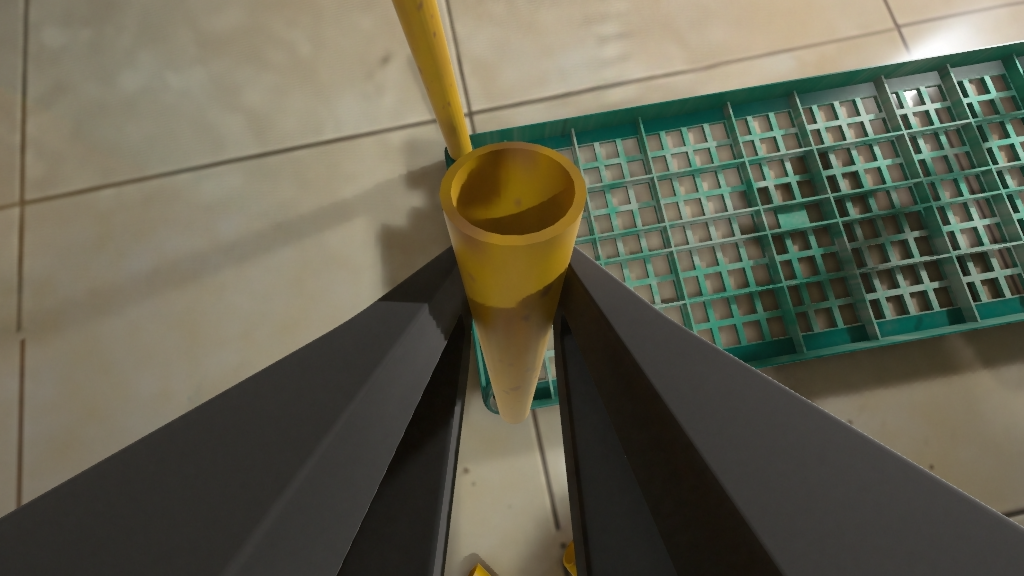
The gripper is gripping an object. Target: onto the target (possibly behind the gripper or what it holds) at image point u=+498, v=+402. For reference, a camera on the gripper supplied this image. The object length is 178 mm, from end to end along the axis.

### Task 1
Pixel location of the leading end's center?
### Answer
x=514, y=407

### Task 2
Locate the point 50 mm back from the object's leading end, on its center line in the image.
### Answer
x=514, y=390

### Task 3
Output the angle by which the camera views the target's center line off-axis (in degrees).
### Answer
12 degrees

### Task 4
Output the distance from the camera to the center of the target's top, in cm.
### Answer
21.9 cm

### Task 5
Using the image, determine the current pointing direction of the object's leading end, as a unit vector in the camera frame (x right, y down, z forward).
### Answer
[0.01, 0.50, 0.86]

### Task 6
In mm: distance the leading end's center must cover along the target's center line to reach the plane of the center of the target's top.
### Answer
Unclear when looking along the axis: roughly 0 to 16 mm. A look from the side would settle it.

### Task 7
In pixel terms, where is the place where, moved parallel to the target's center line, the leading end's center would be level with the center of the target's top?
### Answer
x=514, y=404

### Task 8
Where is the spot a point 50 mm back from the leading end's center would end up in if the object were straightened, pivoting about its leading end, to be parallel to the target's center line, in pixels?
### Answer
x=513, y=433

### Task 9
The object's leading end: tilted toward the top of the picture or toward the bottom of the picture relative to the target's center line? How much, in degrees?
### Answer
Down, 22 degrees

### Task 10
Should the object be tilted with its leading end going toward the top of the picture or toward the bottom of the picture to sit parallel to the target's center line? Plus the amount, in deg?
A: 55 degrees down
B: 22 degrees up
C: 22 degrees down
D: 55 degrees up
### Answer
B

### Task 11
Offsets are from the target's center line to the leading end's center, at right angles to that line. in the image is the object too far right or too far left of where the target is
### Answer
too far right

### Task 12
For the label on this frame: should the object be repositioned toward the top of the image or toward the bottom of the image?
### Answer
Top

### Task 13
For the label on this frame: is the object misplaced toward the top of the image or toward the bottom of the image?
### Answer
Bottom
